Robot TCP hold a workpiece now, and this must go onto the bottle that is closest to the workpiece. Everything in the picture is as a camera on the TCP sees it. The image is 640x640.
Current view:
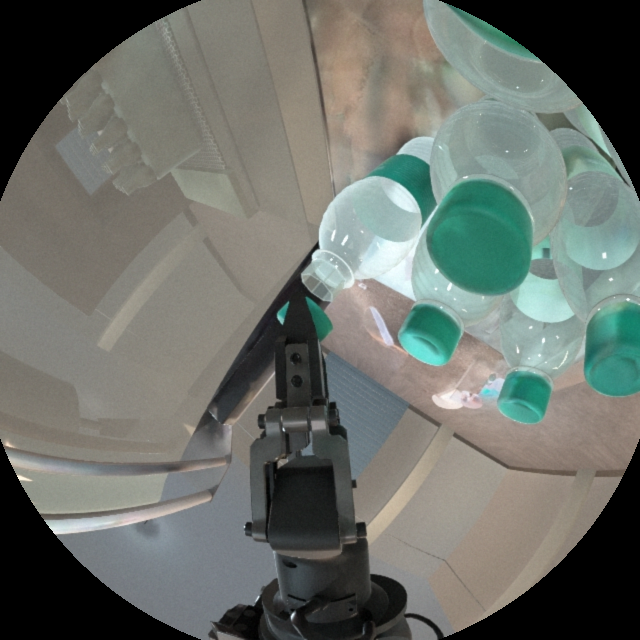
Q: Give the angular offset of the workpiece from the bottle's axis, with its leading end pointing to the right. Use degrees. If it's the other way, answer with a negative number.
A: 4.9
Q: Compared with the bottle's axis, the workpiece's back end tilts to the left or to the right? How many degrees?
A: 4.9° left
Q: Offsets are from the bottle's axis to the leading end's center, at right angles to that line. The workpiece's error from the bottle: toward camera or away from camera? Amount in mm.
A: Away from camera, 4 mm.
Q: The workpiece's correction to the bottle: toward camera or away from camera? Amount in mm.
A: Toward camera, 4 mm.
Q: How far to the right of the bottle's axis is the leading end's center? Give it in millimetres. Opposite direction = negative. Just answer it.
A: 8
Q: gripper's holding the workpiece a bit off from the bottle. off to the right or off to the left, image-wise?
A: to the right
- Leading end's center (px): (314, 312)
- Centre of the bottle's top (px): (316, 287)
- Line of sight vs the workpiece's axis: 74.0°
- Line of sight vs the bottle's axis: 68.2°
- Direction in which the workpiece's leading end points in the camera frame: [0.67, -0.69, 0.27]
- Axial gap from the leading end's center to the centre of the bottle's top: 12 mm
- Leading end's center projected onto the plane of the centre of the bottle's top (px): (325, 298)
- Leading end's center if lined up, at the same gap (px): (304, 301)
